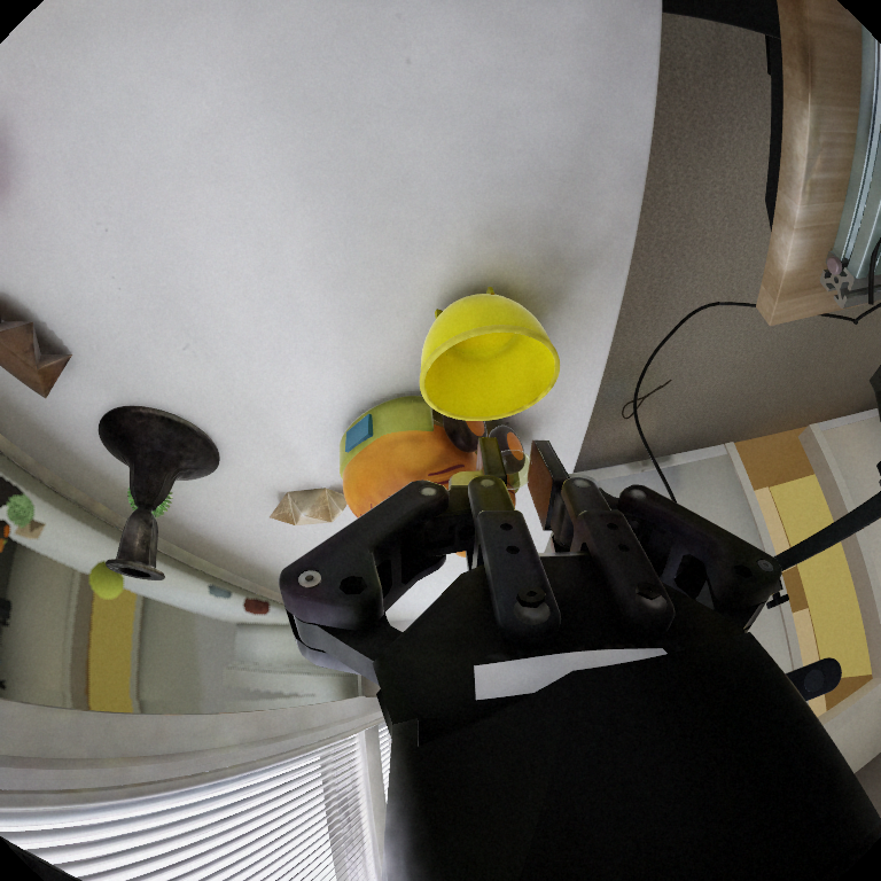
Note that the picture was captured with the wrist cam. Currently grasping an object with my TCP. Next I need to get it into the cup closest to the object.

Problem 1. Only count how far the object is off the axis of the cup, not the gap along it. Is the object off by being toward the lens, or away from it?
Away from the lens, 26.0 mm.

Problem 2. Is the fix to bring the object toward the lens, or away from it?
Toward the lens, 26.0 mm.

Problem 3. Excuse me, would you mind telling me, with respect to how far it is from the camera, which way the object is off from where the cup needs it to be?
Too far from the camera

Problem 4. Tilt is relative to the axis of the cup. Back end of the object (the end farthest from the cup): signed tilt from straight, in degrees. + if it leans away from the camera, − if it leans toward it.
-27°
